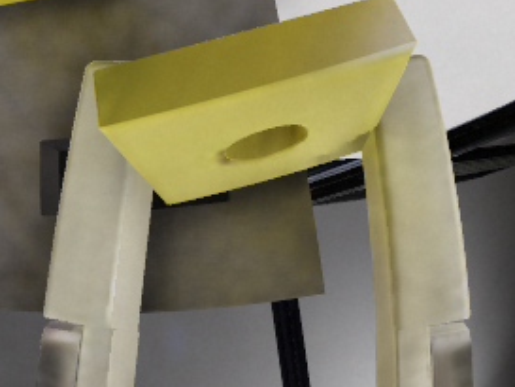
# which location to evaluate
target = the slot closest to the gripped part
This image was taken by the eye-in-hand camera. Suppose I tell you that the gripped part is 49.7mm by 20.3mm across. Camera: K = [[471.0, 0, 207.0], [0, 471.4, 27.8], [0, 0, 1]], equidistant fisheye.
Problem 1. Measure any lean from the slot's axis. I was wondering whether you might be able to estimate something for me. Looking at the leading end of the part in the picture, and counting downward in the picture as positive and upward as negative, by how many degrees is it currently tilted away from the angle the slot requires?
+6.8°
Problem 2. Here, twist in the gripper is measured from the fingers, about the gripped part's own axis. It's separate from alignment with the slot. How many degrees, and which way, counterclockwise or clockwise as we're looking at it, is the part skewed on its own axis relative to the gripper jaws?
15.3 degrees counterclockwise
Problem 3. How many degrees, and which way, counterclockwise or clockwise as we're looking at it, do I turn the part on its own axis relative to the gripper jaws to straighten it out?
15.3 degrees clockwise
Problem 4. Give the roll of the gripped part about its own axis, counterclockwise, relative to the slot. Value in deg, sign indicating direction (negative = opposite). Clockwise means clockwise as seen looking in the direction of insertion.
7.7
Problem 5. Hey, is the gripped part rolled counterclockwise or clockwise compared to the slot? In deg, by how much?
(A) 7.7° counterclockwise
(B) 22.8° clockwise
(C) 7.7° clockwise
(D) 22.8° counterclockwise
A
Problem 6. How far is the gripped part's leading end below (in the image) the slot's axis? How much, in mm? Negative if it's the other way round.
-6
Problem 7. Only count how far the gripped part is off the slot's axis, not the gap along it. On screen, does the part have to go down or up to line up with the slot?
Down
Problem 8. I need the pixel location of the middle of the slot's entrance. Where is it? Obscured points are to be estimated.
[127, 171]
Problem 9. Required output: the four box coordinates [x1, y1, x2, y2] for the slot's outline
[40, 120, 229, 216]
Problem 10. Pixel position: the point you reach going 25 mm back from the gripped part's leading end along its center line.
[252, 100]
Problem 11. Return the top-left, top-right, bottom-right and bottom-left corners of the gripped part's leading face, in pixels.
[152, 131], [336, 81], [364, 150], [167, 205]
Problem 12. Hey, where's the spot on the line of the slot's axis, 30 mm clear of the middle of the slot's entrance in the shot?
[86, 145]
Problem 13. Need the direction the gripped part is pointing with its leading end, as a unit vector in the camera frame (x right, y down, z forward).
[0.12, 0.55, 0.82]
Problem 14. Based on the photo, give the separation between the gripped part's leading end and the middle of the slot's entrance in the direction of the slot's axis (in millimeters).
3
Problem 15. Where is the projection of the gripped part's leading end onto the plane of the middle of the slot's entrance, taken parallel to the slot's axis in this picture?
[257, 145]
